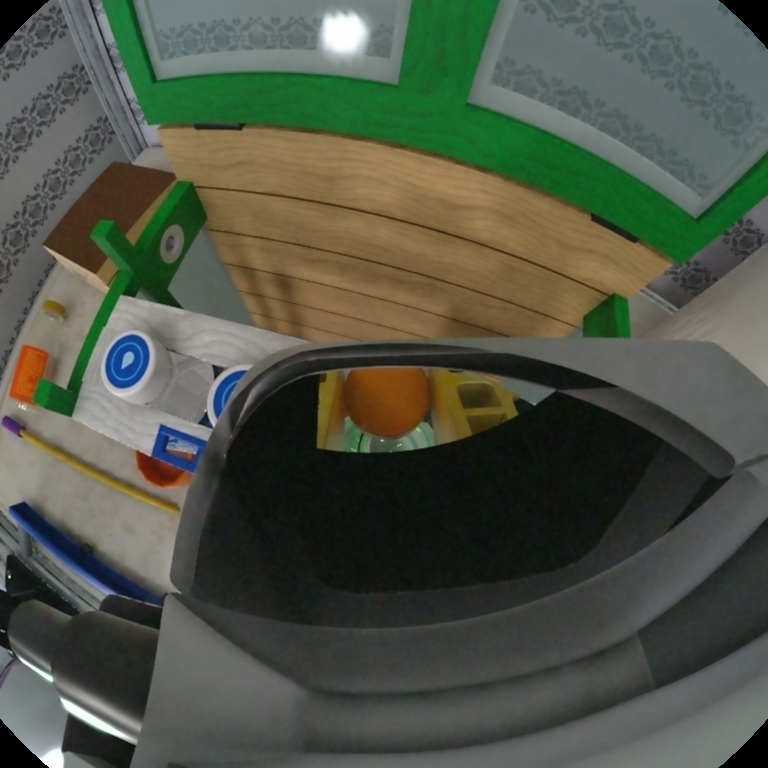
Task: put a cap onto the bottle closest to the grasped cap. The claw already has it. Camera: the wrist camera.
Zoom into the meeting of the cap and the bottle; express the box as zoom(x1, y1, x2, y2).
zoom(230, 260, 500, 530)
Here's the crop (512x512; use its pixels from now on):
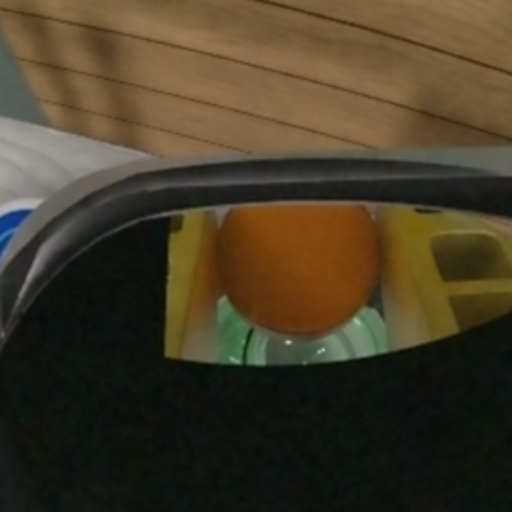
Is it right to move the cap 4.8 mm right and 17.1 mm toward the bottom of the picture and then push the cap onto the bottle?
Not yet. Tilt the cap's tail end 6° right and 2° toward the top of the picture, pivoting on its leading end. Then make that move, and push it straight on.
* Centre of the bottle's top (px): [320, 355]
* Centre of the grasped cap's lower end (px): [297, 264]
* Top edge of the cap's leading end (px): [297, 189]
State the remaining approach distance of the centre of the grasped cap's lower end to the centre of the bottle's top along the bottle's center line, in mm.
Unclear from nearly end-on: probably 0 to 9 mm. A side view would settle it.
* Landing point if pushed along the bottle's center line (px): [295, 268]
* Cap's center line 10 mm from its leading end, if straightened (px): [303, 251]
